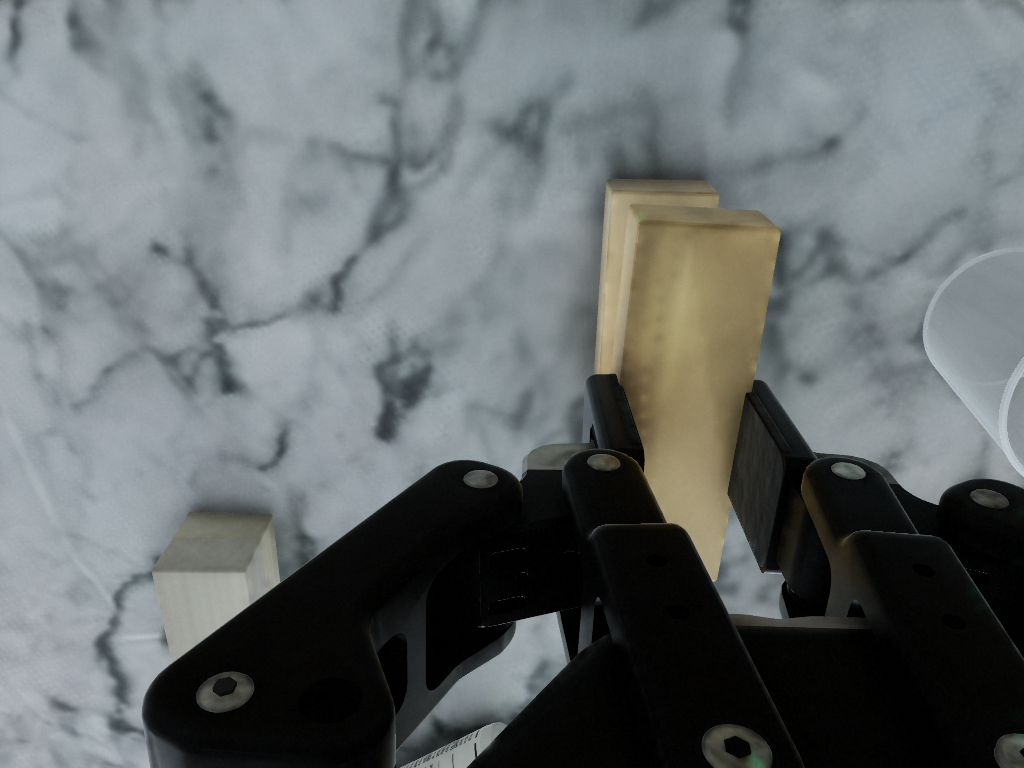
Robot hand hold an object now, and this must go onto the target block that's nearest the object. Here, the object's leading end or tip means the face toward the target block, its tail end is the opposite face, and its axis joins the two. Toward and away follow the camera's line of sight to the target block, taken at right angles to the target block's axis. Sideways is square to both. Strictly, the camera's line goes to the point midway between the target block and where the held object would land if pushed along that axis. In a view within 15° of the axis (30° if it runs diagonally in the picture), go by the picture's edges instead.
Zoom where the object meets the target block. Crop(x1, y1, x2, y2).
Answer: crop(280, 0, 910, 630)
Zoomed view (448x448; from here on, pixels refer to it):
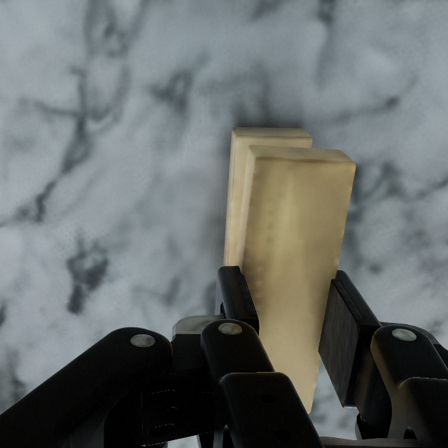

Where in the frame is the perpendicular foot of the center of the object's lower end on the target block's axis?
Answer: (281, 292)

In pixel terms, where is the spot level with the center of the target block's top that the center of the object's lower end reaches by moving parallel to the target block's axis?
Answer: (260, 229)

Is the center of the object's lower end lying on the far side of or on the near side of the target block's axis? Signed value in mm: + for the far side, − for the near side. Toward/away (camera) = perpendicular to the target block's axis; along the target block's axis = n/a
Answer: -6

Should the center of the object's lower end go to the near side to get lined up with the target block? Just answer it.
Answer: no

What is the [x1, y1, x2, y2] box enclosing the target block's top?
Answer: [221, 135, 314, 338]

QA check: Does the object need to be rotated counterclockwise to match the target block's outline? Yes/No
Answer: Yes

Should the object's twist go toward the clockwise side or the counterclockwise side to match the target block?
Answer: counterclockwise

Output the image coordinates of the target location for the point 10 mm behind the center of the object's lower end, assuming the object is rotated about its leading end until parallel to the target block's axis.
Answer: (282, 290)

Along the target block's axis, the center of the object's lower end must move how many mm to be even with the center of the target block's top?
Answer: 37 mm

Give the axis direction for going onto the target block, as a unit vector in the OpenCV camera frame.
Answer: [0.01, -0.42, 0.91]

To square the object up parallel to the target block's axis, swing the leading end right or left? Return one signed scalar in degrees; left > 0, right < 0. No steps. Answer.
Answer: -1

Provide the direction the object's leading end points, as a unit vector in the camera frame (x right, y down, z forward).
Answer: [0.01, -0.41, 0.91]

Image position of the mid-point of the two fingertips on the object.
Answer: (277, 297)

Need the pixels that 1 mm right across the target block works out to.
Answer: 2.9

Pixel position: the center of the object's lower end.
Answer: (276, 275)

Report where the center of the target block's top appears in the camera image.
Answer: (264, 244)
